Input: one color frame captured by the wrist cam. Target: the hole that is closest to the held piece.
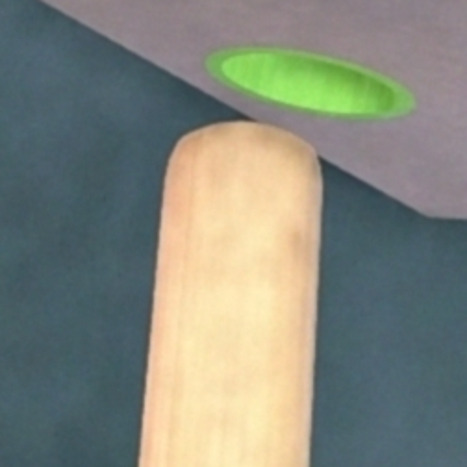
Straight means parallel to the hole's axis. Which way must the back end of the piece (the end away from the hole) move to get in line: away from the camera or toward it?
Away from the camera

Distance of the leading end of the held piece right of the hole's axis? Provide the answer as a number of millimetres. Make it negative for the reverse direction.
-5

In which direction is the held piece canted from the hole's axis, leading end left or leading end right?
left

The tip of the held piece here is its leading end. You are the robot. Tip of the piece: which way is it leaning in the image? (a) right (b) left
b

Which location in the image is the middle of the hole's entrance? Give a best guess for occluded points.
[310, 84]

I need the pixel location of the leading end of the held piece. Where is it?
[247, 138]

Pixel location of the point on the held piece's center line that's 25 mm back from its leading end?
[227, 390]

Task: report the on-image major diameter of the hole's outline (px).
180 px

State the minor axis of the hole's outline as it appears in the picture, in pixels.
49 px

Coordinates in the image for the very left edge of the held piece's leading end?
[178, 132]

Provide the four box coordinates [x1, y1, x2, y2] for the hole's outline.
[221, 53, 398, 113]

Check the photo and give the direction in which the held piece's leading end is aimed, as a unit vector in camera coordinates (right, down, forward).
[0.03, -0.86, 0.50]

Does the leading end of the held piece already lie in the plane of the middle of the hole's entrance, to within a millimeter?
no

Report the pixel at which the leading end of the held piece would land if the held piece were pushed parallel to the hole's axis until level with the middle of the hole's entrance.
[261, 74]

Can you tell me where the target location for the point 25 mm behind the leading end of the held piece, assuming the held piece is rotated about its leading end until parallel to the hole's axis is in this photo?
[193, 392]
